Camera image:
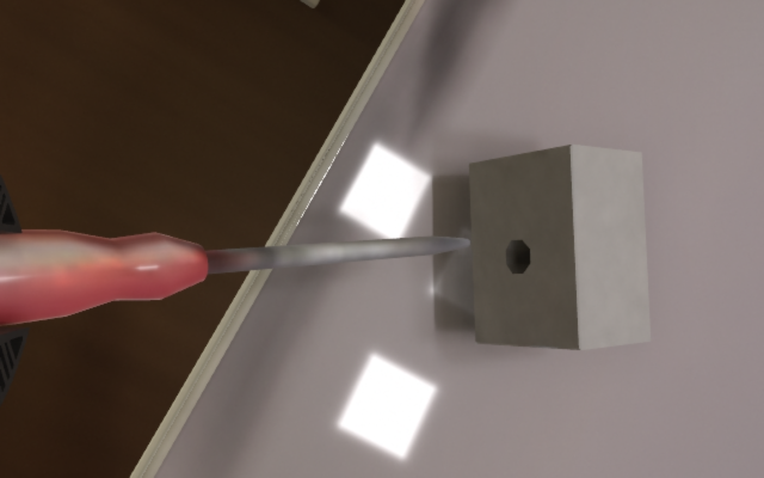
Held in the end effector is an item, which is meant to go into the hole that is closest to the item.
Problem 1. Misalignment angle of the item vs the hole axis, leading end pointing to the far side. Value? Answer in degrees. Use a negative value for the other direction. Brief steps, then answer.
Leading end at (467, 242)
50 mm back along its center line: (345, 252)
If it were straight, that would be at (343, 242)
The difference has a component of 1.6 px to the near side
At about 2.01 px/mm, that's 1.6 / 2.01 = 0.8 mm
Its back end leans asin(0.8 / 50) = 1° that way, so its leading end points to the far side
Answer: 1
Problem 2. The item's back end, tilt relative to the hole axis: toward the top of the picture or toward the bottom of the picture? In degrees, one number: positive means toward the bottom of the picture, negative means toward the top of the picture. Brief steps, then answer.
Leading end at (467, 242)
50 mm back along its center line: (345, 252)
If it were straight, that would be at (343, 242)
The difference has a component of 9.6 px toward the bottom of the picture
At about 3.45 px/mm, that's 9.6 / 3.45 = 2.8 mm
Its back end leans asin(2.8 / 50) = 3° that way, so its leading end points toward the top of the picture
Answer: 3
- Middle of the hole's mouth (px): (517, 256)
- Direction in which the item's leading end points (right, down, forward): [0.77, -0.05, 0.63]
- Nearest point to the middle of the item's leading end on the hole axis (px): (465, 257)
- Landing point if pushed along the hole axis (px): (519, 242)
